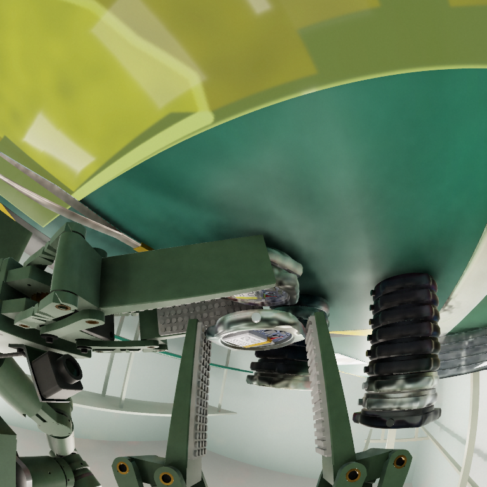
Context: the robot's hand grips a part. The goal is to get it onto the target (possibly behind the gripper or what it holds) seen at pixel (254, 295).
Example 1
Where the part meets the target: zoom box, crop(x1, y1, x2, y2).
crop(160, 220, 350, 410)
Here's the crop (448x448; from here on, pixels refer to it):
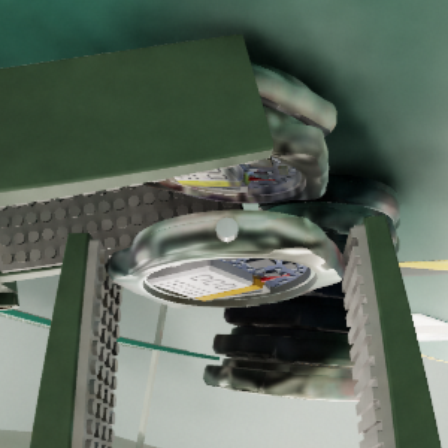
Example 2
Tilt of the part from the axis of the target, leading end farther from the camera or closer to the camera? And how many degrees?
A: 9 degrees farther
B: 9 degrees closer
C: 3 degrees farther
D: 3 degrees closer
A
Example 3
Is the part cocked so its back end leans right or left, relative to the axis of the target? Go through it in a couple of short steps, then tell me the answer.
Leading end at [228, 245]
10 mm back along its center line: [230, 288]
If it were straight, that would be at [222, 288]
The difference has a component of 7.4 px right
At about 4.62 px/mm, that's 7.4 / 4.62 = 1.6 mm
Its back end leans asin(1.6 / 10) = 9° that way, so its leading end points left
So: right
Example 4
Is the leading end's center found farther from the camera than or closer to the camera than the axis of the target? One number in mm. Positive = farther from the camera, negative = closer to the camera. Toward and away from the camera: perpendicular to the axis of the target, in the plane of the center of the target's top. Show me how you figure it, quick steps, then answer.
Leading end at [228, 245], target at [222, 177]
Gap along the axis ≈ 14.4 mm
Pushed straight on, it lands at [237, 185]
Its miss has a component of 5.7 px farther from the camera
Scale that way ≈ 1.37 px/mm
Offset = 5.7 / 1.37 = 4.2 mm
So: 4.2
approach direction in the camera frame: [0.15, -0.85, 0.50]
